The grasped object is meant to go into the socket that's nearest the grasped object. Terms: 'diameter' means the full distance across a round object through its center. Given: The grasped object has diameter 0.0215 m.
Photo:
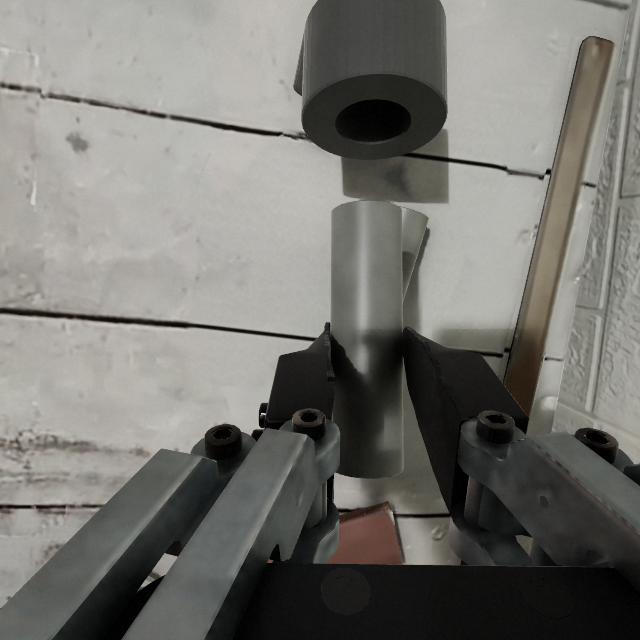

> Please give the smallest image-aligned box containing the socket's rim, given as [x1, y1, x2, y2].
[335, 99, 411, 144]
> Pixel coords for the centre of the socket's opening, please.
(372,123)
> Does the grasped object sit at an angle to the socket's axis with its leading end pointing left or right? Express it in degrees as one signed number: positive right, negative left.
-1
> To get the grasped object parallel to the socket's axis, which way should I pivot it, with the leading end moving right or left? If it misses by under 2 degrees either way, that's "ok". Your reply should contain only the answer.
ok
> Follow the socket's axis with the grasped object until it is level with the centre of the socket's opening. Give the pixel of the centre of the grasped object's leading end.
(367,127)
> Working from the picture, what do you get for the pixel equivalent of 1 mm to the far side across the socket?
1.9
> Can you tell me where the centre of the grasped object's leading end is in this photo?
(366,211)
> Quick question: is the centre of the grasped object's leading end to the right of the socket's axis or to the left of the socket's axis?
left
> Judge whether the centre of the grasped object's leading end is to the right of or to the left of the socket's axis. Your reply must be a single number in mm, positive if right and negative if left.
-1.7
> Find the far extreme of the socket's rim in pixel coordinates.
(372,144)
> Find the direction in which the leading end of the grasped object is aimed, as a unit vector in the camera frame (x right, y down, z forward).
[0.01, -1.00, 0.07]
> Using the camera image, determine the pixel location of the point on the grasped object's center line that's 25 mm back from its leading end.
(366,292)
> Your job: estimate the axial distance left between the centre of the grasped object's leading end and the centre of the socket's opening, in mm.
27.8
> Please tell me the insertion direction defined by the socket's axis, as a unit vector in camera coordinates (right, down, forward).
[0.03, -0.99, 0.14]
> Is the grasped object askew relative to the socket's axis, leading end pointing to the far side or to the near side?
near side
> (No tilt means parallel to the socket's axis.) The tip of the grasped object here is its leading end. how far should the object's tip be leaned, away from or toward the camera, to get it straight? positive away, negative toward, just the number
+4°
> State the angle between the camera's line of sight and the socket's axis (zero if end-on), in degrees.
57
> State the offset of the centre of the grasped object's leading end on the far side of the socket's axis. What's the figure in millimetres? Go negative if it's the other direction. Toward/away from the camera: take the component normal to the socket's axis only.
+2.0
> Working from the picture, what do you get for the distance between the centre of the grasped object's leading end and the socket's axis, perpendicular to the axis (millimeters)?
2.6
